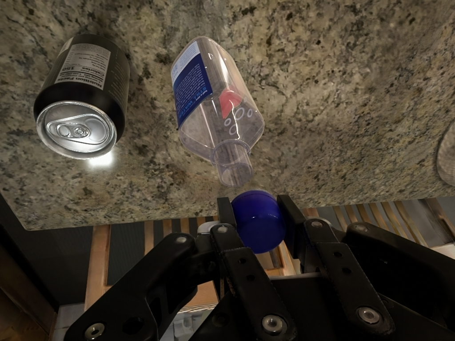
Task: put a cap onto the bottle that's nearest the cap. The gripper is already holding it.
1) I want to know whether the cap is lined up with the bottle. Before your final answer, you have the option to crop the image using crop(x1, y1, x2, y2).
crop(180, 120, 330, 270)
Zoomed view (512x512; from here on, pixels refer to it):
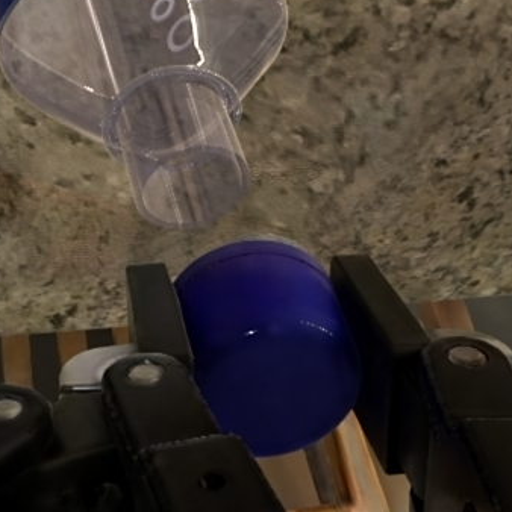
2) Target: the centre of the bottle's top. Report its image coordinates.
[192, 189]
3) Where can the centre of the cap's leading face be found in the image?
[248, 311]
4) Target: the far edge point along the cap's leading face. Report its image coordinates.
[266, 372]
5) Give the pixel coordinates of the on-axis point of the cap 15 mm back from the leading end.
[264, 368]
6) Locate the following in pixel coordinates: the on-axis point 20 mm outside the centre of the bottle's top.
[215, 261]
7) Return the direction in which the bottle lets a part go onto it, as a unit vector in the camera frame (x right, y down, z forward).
[-0.20, -0.70, 0.68]
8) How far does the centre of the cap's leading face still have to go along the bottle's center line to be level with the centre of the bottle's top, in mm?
38 mm
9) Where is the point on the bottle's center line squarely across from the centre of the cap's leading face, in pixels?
[238, 335]
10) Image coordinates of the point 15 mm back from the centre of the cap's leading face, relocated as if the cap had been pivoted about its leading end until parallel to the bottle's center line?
[271, 382]
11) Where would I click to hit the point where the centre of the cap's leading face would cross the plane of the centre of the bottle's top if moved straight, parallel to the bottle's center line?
[200, 164]
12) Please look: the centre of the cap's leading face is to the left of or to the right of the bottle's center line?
right
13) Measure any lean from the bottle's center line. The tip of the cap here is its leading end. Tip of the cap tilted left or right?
Right
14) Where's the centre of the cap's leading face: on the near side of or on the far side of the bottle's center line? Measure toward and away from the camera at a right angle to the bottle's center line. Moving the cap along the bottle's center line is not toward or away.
near side
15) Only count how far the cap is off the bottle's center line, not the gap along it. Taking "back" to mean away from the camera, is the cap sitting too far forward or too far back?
too far forward
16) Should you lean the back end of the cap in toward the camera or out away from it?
away
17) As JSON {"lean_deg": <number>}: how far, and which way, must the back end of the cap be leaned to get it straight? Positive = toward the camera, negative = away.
{"lean_deg": -16}
